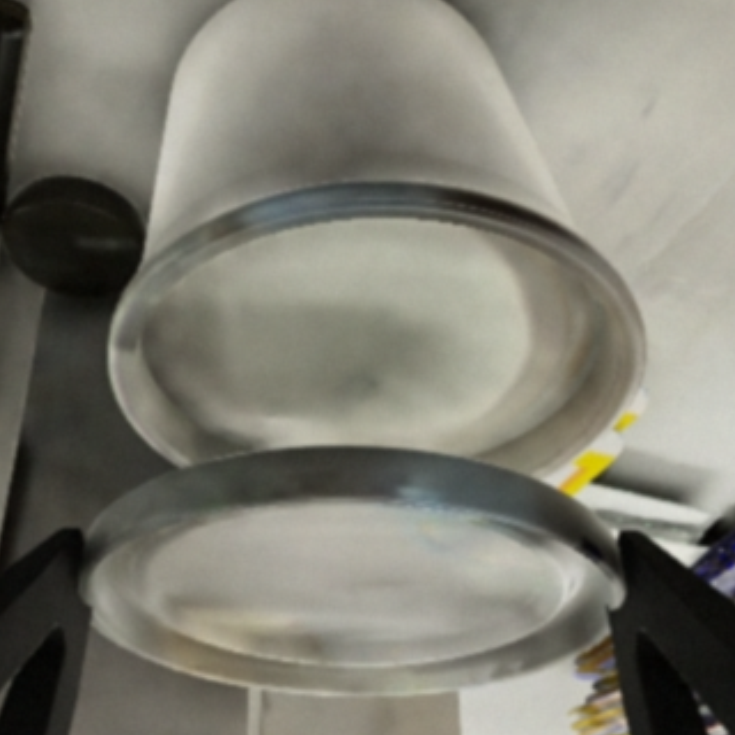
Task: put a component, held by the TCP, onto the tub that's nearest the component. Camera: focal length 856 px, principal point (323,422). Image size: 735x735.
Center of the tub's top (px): (373,398)
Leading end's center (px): (349,576)
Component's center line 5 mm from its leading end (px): (348,606)
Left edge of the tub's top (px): (113,401)
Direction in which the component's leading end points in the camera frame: [0.03, -0.84, 0.55]
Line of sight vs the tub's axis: 55°
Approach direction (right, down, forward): [0.02, -0.83, 0.55]
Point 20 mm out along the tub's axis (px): (375,498)
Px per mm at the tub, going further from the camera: 3.3
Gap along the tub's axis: 3.01 cm
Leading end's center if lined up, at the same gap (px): (376,555)
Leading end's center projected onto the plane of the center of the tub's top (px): (349,423)
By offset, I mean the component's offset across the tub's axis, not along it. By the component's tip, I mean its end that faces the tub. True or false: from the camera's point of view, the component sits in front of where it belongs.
False
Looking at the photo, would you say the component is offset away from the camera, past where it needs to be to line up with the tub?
Yes
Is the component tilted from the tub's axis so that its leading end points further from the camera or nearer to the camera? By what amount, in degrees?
Nearer, 1°
